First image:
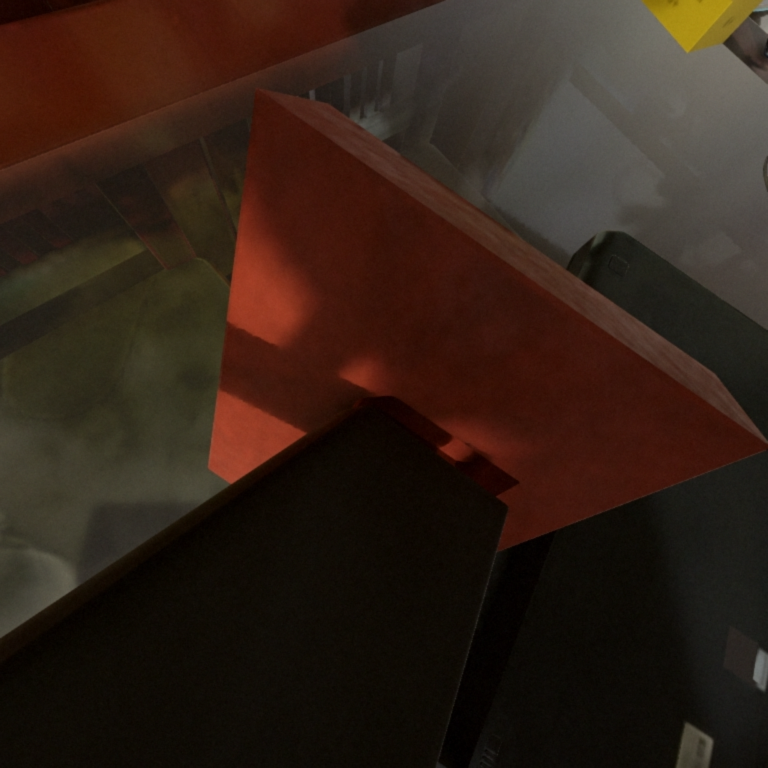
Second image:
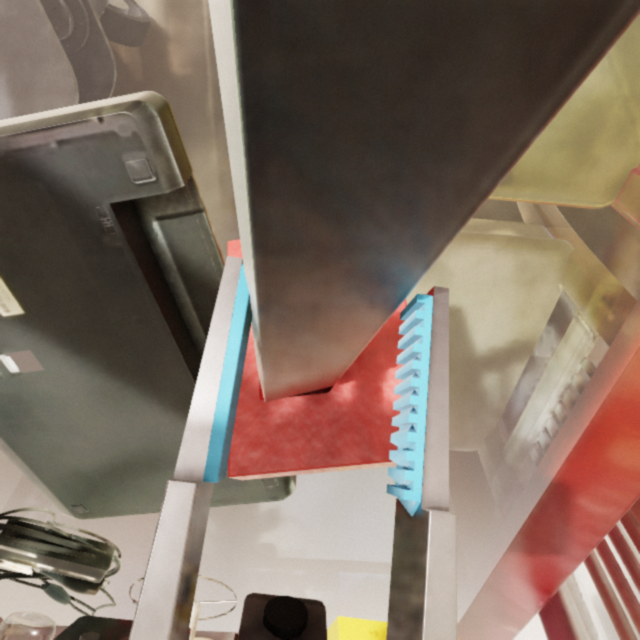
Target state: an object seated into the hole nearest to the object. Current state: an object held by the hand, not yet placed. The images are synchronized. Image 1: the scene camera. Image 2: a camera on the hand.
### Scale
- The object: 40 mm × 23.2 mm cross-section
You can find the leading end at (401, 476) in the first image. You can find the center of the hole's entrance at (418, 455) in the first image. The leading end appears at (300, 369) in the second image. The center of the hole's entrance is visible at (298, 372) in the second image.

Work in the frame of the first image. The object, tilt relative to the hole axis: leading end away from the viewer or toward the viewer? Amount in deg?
Away, 10 deg

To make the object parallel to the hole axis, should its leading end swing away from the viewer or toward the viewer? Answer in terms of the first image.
Toward

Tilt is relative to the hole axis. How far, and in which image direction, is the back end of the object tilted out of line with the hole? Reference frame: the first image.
11° to the left

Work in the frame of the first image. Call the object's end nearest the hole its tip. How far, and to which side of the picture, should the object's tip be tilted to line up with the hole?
11° to the left

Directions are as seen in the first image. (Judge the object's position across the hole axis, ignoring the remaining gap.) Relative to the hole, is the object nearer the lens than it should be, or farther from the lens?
Nearer

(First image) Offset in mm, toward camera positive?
2.1 mm

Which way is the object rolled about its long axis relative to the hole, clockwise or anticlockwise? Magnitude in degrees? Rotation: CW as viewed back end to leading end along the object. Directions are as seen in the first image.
Anticlockwise, 10 deg

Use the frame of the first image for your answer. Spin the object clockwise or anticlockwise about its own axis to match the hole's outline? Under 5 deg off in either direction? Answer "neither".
Clockwise
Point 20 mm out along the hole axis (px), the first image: (390, 527)
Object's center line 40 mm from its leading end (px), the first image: (251, 663)
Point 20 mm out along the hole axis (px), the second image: (290, 360)
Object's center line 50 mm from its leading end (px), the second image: (308, 344)
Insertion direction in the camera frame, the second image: [0.14, 0.37, 0.92]
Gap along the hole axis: 9.2 mm
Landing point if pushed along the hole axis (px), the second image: (303, 374)
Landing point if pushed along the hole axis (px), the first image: (413, 447)

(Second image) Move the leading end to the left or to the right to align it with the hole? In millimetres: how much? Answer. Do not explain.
Left, 2.6 mm

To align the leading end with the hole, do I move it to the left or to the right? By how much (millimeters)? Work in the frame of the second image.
Left, 2.6 mm
